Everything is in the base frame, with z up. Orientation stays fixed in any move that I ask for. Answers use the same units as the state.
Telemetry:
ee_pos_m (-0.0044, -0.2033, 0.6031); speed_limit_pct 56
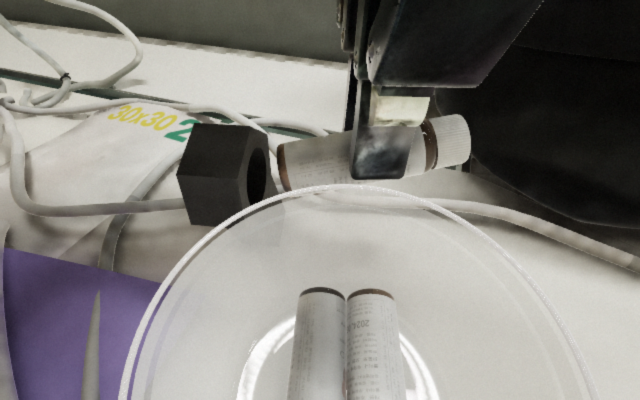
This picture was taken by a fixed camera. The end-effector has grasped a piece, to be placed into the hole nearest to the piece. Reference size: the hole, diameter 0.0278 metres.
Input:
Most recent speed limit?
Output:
56%
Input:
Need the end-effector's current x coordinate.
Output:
-0.0044
